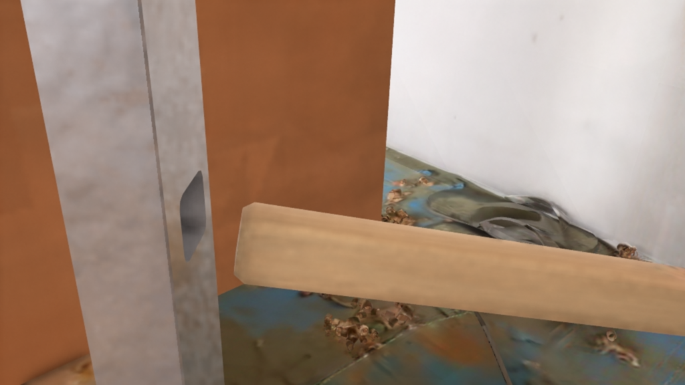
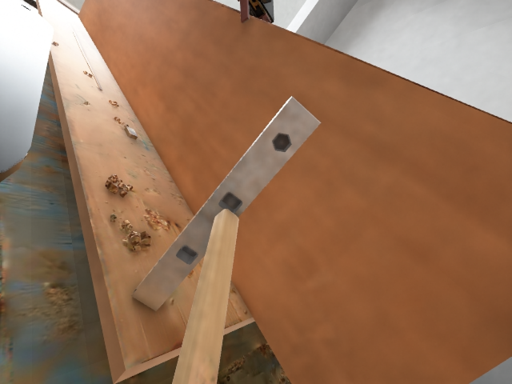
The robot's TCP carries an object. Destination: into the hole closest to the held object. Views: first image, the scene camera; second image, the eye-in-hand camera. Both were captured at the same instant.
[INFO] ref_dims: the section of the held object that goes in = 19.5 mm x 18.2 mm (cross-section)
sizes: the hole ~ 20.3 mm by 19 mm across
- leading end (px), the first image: (238, 240)
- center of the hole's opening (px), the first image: (193, 215)
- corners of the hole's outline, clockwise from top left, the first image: (201, 165), (206, 228), (185, 268), (178, 200)
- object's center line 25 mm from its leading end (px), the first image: (328, 252)
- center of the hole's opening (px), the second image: (230, 203)
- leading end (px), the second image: (227, 216)
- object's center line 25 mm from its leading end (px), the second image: (223, 233)
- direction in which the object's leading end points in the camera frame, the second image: [0.01, -0.53, 0.85]
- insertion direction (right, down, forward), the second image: [0.02, -0.30, 0.95]
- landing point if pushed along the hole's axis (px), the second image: (228, 212)
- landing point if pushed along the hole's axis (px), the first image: (201, 238)

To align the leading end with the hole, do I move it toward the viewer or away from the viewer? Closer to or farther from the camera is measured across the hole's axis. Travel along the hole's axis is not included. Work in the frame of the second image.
toward

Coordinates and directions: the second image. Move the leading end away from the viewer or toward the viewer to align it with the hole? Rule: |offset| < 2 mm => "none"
toward

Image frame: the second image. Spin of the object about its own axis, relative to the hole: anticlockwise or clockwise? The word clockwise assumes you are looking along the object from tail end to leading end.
clockwise

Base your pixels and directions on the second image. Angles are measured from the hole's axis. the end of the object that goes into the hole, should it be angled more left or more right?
right

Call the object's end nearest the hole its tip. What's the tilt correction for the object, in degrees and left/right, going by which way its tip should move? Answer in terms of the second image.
5.2° right

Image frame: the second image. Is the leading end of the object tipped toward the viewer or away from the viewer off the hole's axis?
toward

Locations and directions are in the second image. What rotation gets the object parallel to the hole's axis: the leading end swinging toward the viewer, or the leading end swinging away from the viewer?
away

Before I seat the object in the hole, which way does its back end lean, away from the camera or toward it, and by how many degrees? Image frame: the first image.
Away from the camera, by 13.7 degrees.

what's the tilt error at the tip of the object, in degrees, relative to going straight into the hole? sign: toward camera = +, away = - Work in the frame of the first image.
+13.7°
